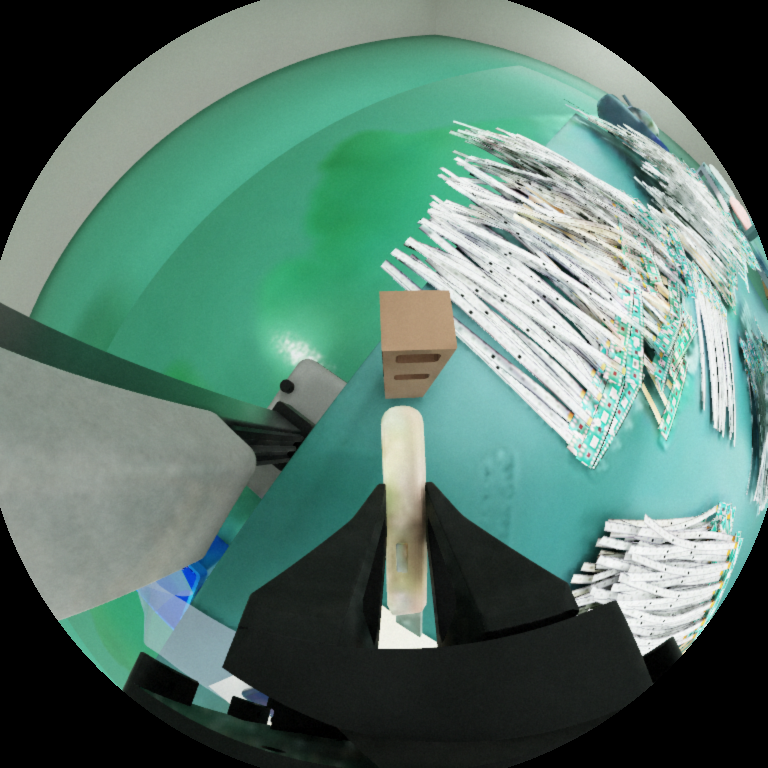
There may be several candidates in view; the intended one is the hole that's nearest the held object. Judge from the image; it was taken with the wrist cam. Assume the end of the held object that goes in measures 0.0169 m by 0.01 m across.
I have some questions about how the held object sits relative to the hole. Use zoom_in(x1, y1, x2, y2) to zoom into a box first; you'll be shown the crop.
zoom_in(280, 270, 560, 550)
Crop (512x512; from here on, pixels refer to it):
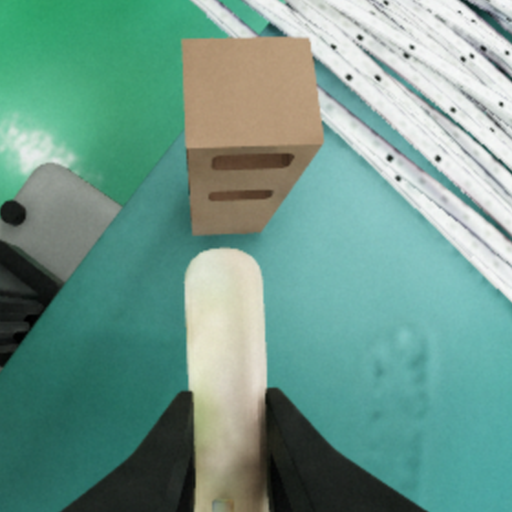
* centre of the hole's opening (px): (252, 162)
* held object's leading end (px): (222, 249)
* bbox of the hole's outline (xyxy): [210, 152, 296, 171]
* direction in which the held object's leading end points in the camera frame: [-0.03, -0.98, 0.21]
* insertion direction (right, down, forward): [-0.04, -0.98, 0.21]
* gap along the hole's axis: 19.4 mm
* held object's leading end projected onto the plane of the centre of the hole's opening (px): (218, 168)

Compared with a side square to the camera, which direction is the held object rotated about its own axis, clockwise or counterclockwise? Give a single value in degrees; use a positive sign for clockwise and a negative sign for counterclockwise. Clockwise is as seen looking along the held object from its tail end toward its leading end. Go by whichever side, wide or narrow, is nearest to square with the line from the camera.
-20

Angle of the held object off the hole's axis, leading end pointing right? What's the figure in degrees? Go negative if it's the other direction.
0

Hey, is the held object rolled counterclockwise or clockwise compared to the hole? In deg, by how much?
23° counterclockwise

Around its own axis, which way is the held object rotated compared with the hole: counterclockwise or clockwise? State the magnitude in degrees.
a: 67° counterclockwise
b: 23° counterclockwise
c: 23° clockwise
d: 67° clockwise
b

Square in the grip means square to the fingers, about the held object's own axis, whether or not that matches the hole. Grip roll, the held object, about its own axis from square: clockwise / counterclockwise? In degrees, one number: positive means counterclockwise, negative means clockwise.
+20
